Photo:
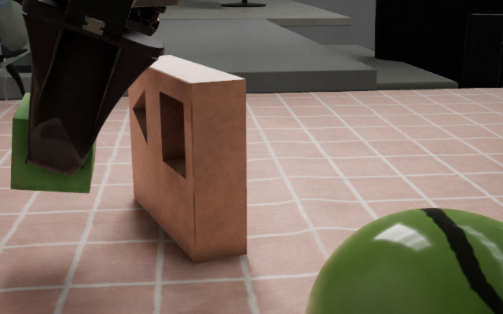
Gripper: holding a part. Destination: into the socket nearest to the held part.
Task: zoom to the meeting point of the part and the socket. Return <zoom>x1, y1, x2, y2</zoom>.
<zoom>0, 34, 280, 314</zoom>
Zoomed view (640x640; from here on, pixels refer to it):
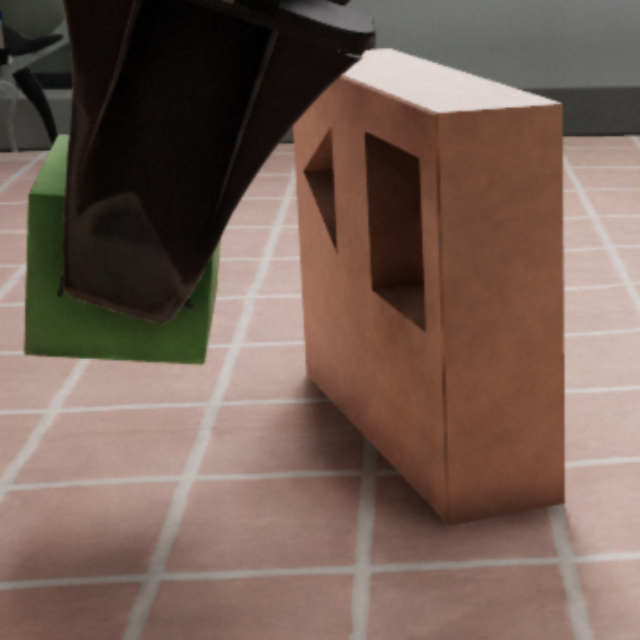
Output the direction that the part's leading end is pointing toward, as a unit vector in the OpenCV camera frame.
[0.98, 0.09, 0.20]
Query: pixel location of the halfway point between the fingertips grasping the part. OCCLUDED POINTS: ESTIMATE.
(121, 267)
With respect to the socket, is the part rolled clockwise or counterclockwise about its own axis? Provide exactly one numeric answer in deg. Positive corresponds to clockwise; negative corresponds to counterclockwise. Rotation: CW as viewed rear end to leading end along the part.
11
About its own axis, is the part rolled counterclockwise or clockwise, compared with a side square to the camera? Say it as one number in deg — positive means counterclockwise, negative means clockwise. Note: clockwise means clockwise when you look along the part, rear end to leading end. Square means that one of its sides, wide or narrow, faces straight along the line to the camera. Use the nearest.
-24
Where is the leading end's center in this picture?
(216, 254)
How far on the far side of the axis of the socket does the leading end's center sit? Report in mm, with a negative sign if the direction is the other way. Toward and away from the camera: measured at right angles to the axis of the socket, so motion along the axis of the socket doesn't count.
8.0
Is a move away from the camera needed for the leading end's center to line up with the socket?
No
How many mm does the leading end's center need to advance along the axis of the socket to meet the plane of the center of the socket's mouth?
35.6 mm
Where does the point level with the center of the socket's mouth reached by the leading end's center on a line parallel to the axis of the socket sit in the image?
(383, 236)
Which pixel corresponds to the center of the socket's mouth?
(394, 228)
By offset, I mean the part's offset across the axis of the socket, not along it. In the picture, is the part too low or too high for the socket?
It's too low in the picture.
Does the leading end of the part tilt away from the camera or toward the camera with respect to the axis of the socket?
Toward
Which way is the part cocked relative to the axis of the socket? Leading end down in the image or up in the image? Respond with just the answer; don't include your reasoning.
Down
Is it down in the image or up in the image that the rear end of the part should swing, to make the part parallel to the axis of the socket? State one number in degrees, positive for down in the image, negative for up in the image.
12
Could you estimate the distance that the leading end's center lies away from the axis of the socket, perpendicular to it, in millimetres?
8.2 mm
